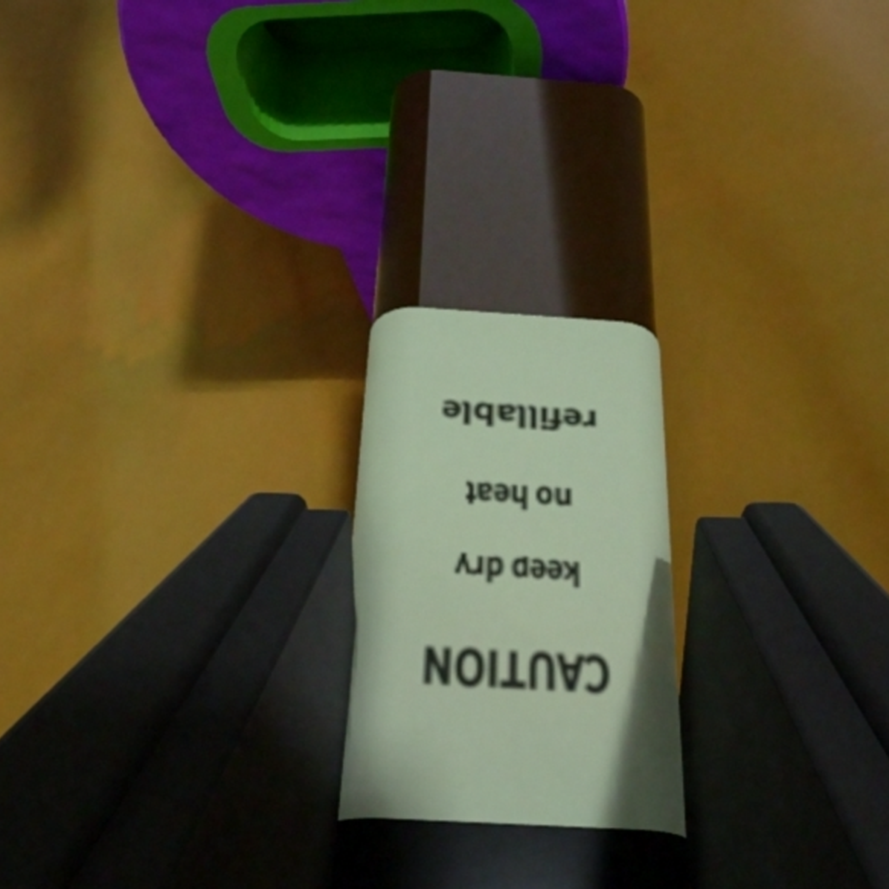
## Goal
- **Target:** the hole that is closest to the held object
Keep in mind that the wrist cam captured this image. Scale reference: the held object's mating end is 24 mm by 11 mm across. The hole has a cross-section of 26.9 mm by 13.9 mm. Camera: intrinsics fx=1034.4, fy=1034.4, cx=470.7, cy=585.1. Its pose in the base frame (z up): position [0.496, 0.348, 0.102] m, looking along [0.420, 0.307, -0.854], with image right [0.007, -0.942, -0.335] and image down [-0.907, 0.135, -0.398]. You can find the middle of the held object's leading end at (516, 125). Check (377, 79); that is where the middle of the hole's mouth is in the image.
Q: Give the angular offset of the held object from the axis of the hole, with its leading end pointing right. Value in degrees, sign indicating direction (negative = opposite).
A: 1
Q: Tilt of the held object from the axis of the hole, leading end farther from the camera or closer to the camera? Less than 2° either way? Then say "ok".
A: ok
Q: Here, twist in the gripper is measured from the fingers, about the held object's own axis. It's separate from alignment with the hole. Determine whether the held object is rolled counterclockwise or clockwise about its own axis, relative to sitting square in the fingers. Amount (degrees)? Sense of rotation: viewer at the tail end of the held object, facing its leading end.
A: clockwise, 6°
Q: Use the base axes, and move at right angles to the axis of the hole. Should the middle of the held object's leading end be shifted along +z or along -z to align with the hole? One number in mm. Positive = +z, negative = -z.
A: 4
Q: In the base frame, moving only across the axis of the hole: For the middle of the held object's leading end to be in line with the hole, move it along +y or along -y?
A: +y
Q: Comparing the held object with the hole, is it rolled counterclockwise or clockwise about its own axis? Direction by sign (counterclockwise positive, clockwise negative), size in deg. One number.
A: -8
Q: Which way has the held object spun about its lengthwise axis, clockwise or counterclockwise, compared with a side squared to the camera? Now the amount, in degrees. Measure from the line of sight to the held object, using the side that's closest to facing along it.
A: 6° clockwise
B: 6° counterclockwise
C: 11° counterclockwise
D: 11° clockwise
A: A
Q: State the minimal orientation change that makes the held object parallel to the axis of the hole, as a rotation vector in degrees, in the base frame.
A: [0, 0, 2]
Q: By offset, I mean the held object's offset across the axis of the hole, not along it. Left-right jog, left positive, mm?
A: 14 mm
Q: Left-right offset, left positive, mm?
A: -14 mm
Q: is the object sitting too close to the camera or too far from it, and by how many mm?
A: too close to the camera, 1 mm
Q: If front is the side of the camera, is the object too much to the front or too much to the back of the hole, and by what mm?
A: Too much to the front, 1 mm.
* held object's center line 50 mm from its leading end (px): (509, 606)
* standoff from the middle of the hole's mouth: 6 mm
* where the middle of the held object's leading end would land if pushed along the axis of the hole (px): (516, 78)
